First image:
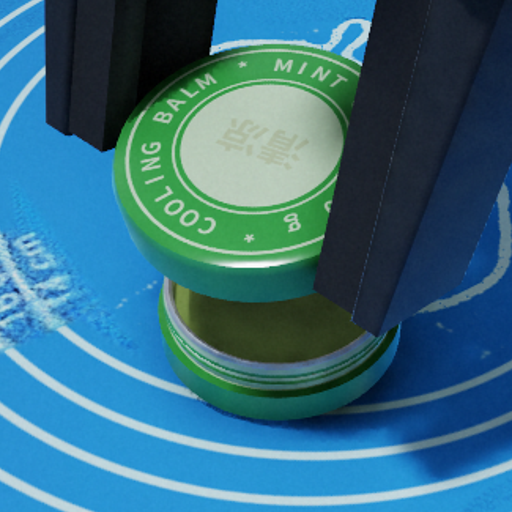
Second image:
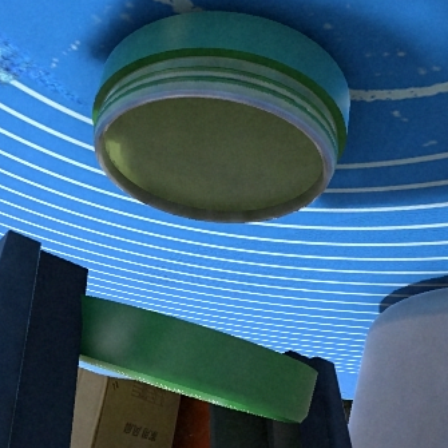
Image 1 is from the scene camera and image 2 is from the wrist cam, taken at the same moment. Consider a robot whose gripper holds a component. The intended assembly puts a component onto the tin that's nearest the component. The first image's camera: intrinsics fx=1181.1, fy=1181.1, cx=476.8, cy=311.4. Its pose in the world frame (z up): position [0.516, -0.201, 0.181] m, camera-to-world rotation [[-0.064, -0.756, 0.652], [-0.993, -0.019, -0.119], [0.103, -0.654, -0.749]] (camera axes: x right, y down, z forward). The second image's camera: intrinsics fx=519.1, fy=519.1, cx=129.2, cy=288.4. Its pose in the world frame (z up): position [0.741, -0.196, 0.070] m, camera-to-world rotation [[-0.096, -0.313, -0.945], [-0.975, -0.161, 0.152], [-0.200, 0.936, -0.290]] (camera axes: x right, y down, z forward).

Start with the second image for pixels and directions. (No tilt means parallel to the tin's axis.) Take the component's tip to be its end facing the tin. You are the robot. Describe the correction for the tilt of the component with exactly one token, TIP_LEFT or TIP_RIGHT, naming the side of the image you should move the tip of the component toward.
TIP_LEFT
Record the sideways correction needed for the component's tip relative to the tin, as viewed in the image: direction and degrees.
Left, 6°
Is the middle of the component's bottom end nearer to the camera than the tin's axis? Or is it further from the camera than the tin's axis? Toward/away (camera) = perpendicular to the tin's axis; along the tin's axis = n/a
Further
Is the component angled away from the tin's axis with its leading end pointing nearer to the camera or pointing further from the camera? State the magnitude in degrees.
8 degrees nearer
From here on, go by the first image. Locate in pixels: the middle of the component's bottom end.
(270, 181)
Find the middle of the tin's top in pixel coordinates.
(281, 278)
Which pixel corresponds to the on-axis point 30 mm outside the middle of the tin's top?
(276, 151)
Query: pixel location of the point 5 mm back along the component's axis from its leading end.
(266, 160)
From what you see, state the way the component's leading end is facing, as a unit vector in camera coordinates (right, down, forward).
[0.00, 0.55, 0.83]
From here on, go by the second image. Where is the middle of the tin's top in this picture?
(207, 171)
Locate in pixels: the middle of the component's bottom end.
(175, 333)
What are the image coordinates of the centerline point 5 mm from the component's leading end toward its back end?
(166, 362)
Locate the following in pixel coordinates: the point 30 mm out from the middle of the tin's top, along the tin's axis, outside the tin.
(177, 337)
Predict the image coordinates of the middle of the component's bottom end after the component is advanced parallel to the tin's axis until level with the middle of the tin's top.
(202, 186)
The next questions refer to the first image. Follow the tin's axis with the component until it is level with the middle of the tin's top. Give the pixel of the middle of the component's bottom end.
(275, 299)
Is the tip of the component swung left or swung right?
It's swung right.
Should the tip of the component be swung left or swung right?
It should be swung left.
